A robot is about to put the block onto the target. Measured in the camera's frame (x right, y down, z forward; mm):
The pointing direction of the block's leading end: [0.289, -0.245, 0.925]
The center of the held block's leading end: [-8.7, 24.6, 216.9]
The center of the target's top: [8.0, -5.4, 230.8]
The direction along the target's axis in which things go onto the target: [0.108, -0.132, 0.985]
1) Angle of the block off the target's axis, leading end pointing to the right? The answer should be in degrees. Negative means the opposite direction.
10.6
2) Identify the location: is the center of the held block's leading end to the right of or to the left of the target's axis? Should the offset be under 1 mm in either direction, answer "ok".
Left
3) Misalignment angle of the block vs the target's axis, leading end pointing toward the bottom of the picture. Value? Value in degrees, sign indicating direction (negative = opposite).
-6.9
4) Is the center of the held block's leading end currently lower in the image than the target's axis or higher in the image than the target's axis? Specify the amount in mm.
Lower, 28 mm
